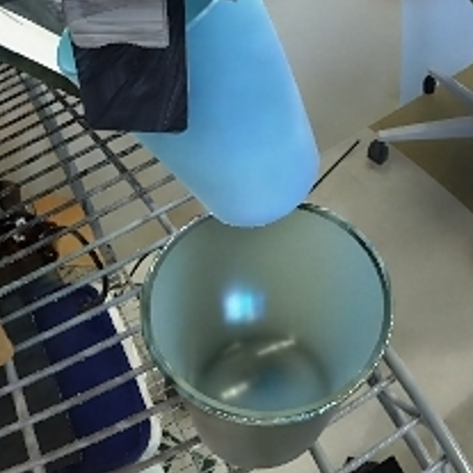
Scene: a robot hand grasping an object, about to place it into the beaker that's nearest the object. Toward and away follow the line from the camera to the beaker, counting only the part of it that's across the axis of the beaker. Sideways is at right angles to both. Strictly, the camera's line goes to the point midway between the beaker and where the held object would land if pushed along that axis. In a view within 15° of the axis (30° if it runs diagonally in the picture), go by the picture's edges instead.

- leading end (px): (260, 175)
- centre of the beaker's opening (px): (267, 293)
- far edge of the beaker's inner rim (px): (265, 199)
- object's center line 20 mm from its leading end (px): (235, 129)
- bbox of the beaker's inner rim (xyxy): [144, 200, 388, 416]
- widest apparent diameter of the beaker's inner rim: 246 px
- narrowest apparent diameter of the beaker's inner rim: 215 px
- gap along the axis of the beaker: 0.011 m
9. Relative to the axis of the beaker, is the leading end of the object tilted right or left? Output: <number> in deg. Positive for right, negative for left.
18
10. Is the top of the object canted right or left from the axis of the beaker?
left
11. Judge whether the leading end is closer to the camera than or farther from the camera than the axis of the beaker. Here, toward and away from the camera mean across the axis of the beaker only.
farther
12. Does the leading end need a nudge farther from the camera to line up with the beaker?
no
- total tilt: 19 degrees
